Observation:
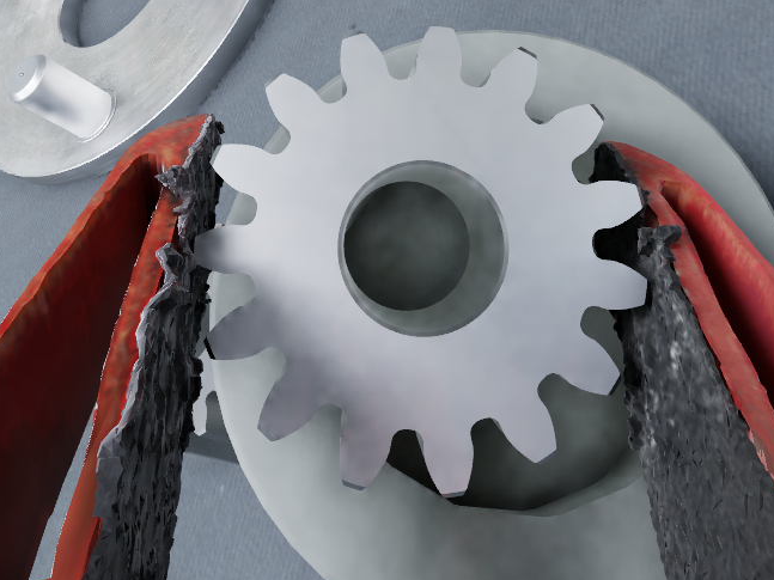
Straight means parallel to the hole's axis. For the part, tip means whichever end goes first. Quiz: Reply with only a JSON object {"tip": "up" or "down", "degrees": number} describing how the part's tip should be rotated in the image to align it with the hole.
{"tip": "down", "degrees": 13}
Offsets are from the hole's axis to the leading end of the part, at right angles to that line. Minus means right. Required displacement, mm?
-13 mm
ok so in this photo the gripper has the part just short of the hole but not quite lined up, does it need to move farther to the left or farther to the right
farther to the right
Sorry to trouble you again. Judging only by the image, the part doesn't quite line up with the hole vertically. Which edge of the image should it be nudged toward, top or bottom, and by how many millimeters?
Bottom, 5 mm
